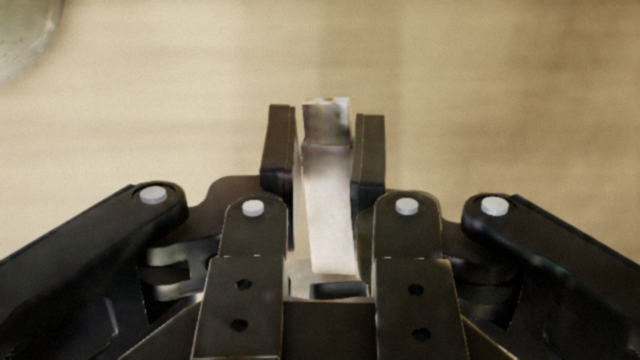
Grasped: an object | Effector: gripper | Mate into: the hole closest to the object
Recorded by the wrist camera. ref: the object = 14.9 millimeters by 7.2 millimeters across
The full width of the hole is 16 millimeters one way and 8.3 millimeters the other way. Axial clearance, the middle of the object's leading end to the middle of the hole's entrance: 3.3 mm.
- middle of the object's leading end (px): (338, 269)
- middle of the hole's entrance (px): (340, 292)
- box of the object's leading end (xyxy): [312, 261, 364, 278]
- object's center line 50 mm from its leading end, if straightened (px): (323, 115)
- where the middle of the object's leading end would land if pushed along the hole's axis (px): (339, 278)
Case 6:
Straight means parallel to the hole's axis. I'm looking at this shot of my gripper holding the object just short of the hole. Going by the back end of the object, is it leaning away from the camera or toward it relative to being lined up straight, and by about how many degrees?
Away from the camera, 2°
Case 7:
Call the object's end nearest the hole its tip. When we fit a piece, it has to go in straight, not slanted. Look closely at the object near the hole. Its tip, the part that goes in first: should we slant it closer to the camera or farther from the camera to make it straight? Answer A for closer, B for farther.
B
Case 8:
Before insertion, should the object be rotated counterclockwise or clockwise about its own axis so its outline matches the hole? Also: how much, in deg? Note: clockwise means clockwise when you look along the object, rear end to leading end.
counterclockwise, 8 degrees
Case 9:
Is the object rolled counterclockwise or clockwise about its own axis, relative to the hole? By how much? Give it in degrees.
clockwise, 8 degrees
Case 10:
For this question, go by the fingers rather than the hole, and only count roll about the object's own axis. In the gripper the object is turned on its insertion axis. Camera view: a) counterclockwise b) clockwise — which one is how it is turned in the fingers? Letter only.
b
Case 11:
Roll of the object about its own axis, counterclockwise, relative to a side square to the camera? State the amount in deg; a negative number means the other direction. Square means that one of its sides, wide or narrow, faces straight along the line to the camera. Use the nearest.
-11
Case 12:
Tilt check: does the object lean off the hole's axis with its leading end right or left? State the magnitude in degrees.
left, 1 degree
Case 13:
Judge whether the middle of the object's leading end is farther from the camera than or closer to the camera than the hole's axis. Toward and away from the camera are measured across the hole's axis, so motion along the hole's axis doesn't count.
farther
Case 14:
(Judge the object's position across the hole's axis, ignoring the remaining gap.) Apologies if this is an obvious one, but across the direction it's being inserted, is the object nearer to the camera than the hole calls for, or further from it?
further
